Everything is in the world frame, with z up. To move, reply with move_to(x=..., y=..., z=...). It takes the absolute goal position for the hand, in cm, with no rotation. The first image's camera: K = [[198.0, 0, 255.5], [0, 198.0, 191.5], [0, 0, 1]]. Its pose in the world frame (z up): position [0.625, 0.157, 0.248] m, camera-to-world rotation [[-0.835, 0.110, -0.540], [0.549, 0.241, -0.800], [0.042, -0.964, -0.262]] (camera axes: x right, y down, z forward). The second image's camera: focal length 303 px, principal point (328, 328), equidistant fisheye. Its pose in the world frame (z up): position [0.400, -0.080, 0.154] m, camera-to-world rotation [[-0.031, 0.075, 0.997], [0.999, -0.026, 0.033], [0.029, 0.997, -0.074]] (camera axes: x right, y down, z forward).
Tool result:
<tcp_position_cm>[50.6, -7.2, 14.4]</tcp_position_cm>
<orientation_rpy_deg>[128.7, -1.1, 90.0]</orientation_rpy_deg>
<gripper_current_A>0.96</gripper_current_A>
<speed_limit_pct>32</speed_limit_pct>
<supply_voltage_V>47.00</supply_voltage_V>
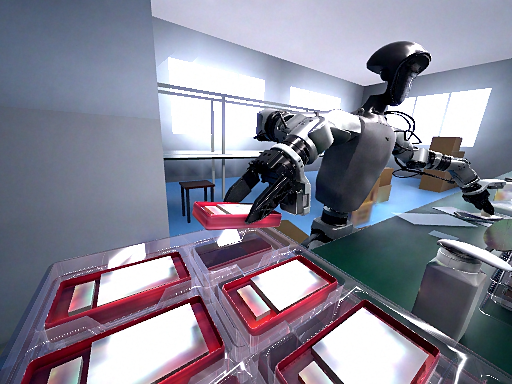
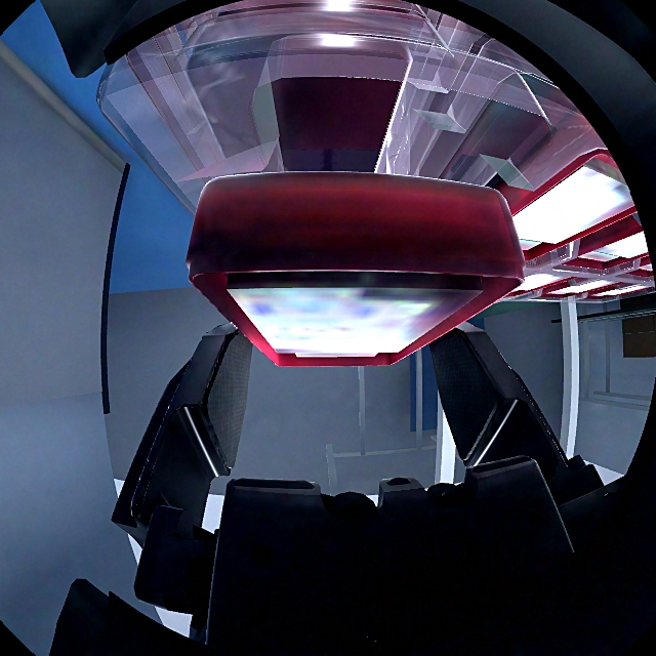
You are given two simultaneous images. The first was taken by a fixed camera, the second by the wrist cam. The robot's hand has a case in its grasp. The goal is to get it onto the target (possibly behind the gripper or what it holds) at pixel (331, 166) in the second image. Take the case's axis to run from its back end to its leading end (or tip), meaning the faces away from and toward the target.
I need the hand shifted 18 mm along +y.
move_to(x=50.6, y=-5.4, z=14.4)
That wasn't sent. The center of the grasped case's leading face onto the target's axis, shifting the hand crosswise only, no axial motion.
move_to(x=50.6, y=-7.4, z=14.4)
